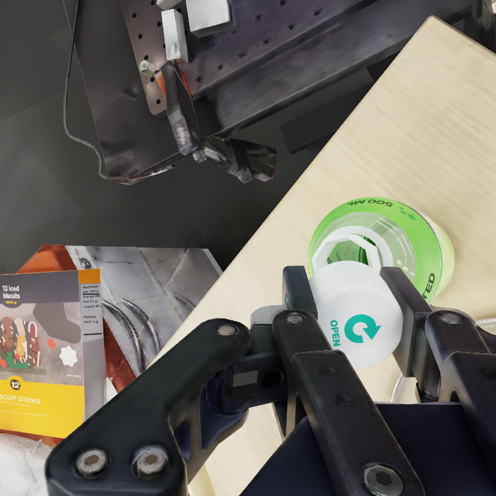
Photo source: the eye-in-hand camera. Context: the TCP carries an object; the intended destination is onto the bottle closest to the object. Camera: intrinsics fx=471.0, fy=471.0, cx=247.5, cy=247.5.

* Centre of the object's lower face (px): x=344, y=300
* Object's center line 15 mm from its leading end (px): x=352, y=320
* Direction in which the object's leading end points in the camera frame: [0.01, -0.32, 0.95]
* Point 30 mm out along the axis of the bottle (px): x=318, y=267
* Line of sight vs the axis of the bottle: 14 deg

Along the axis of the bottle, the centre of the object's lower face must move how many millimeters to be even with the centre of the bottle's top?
Hard to tell when looking along the axis: probably 12 to 32 mm. A side view would settle it.
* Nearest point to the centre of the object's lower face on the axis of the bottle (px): x=328, y=266
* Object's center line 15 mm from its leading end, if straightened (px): x=332, y=304
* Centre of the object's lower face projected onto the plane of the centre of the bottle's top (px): x=356, y=296

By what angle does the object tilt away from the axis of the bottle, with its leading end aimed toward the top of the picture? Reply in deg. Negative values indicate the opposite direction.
19

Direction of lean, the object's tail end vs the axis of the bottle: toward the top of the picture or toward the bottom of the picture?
Down

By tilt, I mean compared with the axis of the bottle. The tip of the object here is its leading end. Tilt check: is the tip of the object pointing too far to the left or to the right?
left

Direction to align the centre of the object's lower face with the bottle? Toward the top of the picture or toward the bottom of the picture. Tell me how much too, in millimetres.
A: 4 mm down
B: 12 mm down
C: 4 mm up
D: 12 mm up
D
